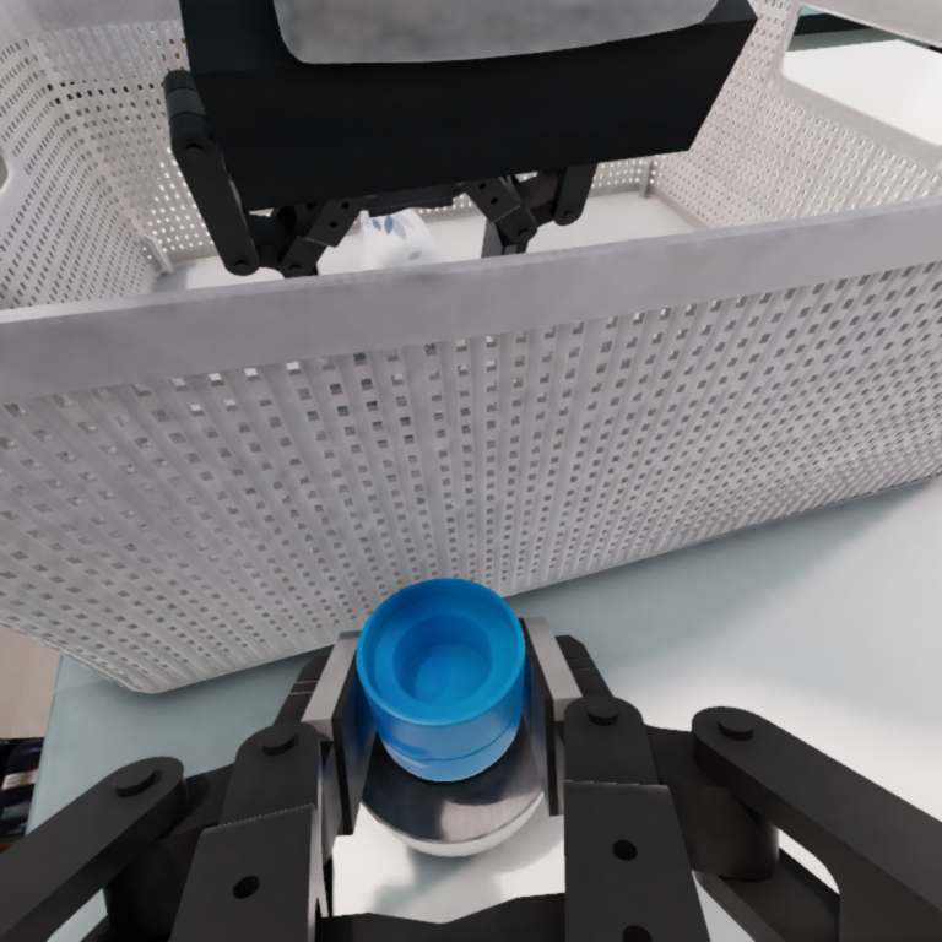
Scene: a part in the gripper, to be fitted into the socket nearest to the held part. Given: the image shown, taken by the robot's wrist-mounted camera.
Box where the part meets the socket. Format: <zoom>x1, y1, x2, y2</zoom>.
<zoom>310, 540, 690, 920</zoom>
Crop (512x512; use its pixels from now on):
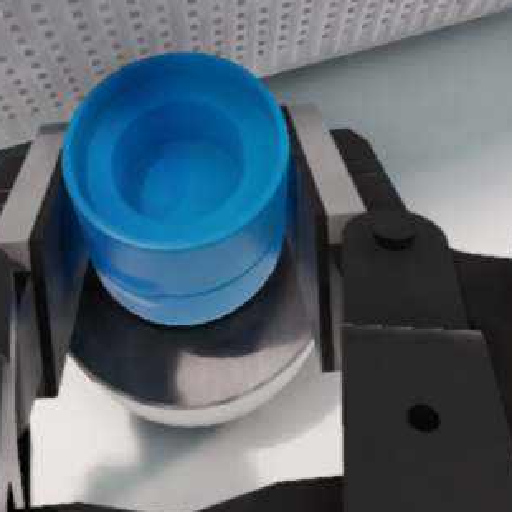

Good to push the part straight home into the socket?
Not yet. Swing the part's upper end 13 deg closer to the camera, pivoting on its bottom. Move the part 3.5 mm farther from the camera. Then guide it straight in.
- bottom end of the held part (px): (188, 225)
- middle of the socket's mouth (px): (187, 223)
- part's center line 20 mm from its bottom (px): (178, 155)
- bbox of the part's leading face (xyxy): [90, 140, 284, 328]
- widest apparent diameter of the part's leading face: 197 px
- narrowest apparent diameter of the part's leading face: 183 px
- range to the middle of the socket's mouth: 14.6 cm
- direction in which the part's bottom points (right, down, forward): [0.05, 0.79, 0.61]

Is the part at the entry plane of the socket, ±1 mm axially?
no
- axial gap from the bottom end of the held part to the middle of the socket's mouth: 10.5 mm
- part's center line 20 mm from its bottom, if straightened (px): (182, 183)
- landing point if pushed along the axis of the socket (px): (191, 243)
